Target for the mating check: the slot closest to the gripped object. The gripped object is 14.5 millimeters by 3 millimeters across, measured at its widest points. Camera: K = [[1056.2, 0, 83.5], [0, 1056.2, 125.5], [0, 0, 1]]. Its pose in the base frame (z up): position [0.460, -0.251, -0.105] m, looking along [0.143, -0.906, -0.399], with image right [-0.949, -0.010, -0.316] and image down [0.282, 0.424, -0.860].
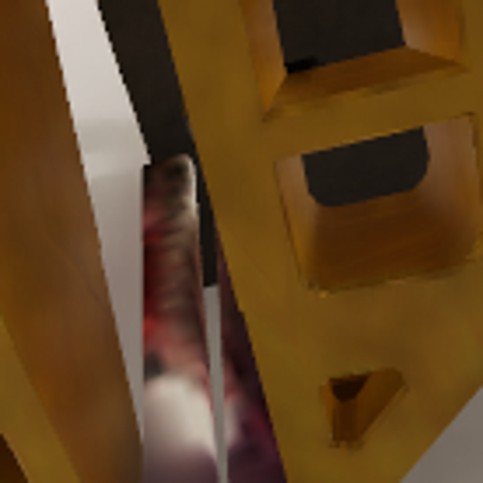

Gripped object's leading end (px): (202, 160)
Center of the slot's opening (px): (257, 100)
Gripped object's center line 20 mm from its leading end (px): (209, 268)
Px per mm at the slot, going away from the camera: 7.2
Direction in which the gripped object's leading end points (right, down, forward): [0.06, -0.52, 0.85]
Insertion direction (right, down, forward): [0.01, -0.42, 0.91]
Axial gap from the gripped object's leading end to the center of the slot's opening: 11 mm
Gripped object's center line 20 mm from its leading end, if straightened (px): (220, 251)
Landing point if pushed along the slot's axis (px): (194, 120)
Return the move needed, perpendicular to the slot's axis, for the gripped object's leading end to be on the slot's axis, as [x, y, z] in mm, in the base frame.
[-8.2, 0.0, 0.2]
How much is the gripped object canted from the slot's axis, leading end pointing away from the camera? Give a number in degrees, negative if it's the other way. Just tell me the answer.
-5
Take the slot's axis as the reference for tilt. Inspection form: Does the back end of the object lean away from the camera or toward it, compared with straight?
The back end leans 5° away from the camera.
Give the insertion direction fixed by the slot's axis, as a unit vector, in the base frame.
[0.00, -1.00, 0.00]
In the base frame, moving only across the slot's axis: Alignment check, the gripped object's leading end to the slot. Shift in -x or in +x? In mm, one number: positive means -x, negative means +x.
8
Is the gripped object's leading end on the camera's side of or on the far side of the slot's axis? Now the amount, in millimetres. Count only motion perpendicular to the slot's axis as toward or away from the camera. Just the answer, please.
0 mm
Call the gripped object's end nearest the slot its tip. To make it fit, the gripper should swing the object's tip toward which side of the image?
Left
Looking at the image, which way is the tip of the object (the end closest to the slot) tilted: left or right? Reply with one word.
right
